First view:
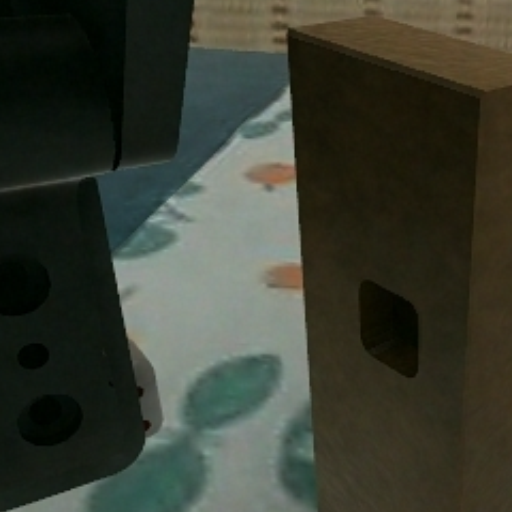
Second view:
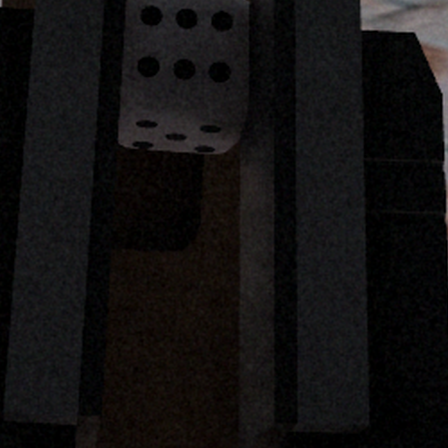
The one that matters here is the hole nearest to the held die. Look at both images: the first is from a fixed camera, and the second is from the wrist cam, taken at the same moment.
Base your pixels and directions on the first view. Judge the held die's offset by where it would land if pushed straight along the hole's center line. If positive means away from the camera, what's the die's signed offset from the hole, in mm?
+4 mm

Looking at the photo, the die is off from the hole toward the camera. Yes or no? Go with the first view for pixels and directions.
No

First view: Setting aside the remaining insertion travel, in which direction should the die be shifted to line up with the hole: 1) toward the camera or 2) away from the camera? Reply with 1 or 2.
1

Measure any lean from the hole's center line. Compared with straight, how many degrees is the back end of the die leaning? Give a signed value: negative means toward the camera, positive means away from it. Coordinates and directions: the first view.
+7.7°

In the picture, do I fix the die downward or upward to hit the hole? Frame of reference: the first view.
Fix it downward in the picture.

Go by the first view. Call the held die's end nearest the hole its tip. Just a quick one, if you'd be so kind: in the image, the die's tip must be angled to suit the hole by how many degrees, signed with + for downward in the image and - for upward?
-5.7°
